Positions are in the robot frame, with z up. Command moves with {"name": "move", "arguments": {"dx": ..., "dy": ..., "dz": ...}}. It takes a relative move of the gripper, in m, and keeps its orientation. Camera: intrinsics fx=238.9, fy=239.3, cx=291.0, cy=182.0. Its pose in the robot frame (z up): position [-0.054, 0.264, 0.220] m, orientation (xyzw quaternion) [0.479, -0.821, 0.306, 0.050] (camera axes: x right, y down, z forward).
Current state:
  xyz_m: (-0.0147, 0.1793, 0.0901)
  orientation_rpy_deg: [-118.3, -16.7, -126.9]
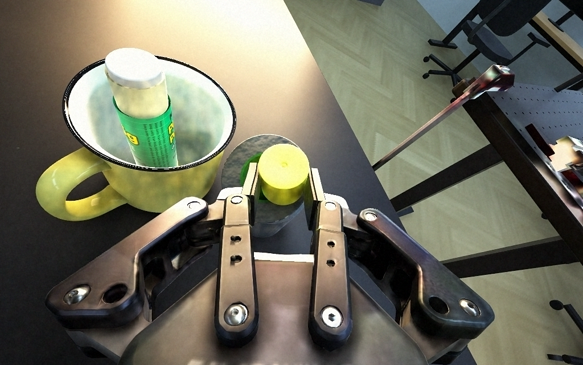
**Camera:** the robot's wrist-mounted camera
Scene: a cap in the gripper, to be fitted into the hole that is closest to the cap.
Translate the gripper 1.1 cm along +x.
{"name": "move", "arguments": {"dx": 0.0110, "dy": 0.0000, "dz": 0.0000}}
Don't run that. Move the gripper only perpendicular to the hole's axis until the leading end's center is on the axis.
{"name": "move", "arguments": {"dx": 0.0131, "dy": 0.0068, "dz": -0.0044}}
